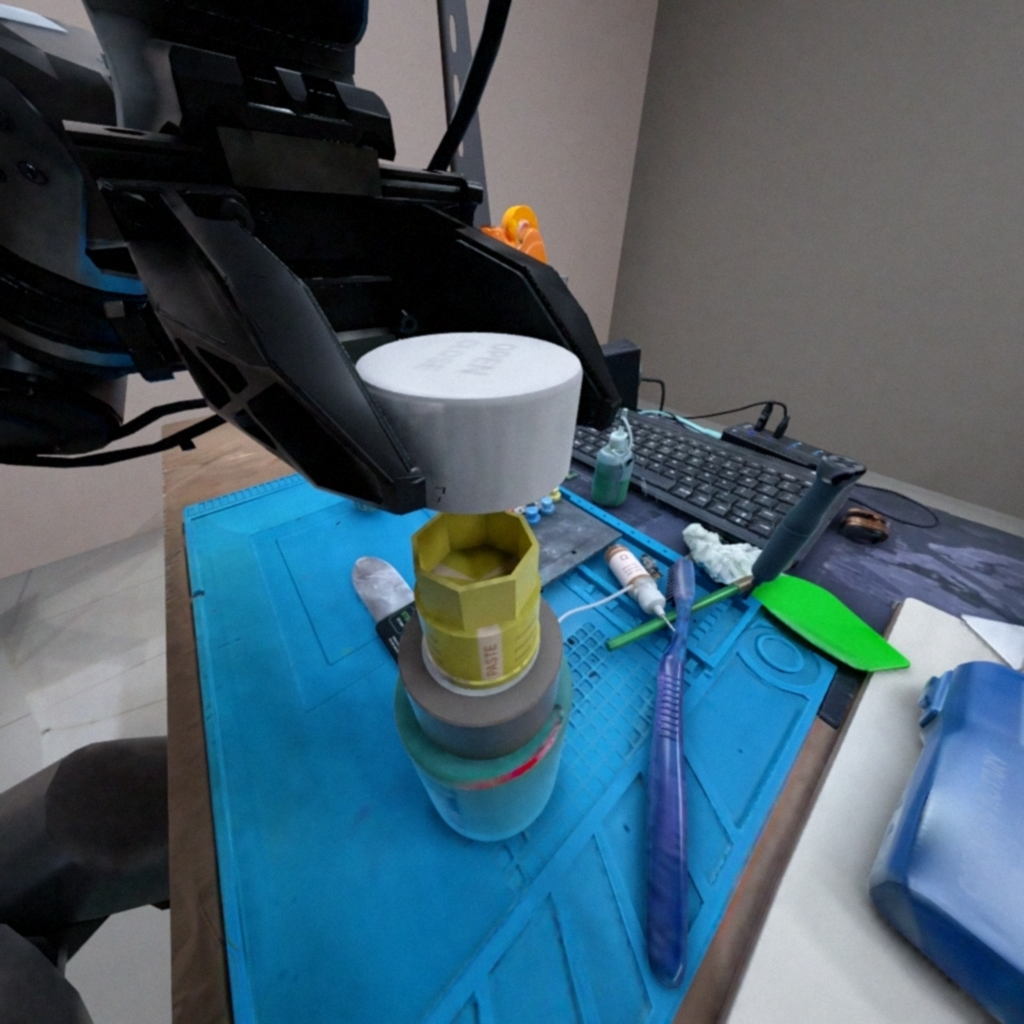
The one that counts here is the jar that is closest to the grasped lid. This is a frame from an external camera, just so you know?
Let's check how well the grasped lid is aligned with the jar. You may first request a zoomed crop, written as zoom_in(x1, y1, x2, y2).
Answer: zoom_in(280, 380, 670, 770)
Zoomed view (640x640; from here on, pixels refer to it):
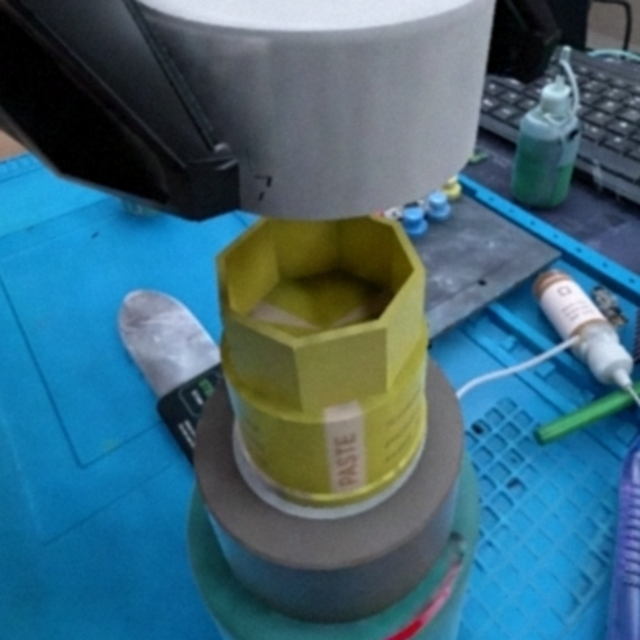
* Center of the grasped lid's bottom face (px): [322, 123]
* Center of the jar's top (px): [318, 263]
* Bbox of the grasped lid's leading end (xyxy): [163, 61, 474, 220]
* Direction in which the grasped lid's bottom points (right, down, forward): [-0.02, 0.78, 0.63]
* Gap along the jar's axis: 23.7 mm
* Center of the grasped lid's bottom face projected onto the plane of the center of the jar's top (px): [334, 276]
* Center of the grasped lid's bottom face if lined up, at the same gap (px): [304, 112]
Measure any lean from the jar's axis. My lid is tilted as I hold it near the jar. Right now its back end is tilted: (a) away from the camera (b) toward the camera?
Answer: b
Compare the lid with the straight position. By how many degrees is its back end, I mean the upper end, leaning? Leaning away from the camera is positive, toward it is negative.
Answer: -2°
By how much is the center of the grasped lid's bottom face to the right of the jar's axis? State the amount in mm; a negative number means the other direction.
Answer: +2.0
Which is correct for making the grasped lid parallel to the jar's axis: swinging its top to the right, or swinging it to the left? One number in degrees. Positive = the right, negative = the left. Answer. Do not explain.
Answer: -1
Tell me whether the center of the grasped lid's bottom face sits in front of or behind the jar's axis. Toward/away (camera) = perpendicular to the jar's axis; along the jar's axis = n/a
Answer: In front
